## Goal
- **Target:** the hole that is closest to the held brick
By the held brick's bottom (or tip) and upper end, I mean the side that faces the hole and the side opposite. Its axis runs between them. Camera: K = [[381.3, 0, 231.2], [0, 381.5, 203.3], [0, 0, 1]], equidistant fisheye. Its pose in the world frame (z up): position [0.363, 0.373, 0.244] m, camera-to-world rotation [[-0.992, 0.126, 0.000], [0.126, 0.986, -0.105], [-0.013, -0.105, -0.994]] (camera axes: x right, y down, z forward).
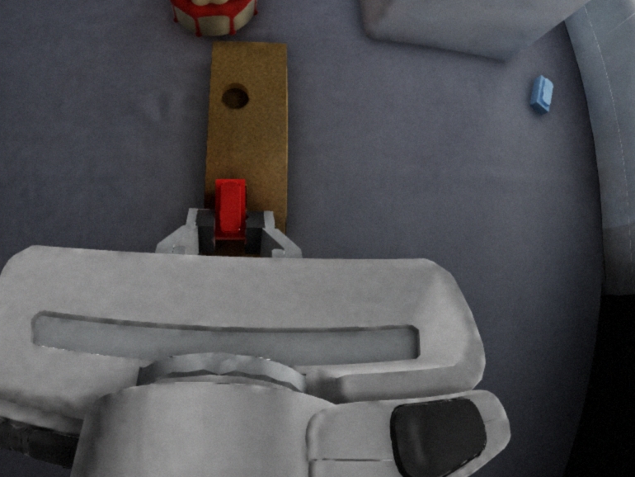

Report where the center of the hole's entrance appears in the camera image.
[231, 211]
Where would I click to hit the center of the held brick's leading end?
[230, 211]
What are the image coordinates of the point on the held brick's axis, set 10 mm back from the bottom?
[230, 207]
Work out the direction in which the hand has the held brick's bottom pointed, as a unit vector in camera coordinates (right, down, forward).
[0.01, 0.20, 0.98]
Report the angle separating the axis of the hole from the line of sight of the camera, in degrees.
4.9°
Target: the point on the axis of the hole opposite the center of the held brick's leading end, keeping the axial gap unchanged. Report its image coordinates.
[230, 210]
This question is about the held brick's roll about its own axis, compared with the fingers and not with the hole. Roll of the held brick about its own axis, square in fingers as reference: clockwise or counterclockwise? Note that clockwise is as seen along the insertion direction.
counterclockwise
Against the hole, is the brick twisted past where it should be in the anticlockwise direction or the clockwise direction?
anticlockwise
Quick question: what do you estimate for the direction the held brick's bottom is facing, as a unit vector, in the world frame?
[0.02, 0.10, -0.99]
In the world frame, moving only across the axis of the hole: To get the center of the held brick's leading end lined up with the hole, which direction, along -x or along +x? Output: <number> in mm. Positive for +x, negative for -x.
-0.2
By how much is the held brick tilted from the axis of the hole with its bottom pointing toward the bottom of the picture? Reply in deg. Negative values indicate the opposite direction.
5.8
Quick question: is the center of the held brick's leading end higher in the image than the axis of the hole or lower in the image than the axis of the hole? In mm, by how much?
lower, 0.4 mm
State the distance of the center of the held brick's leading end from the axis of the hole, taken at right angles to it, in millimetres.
0.4 mm
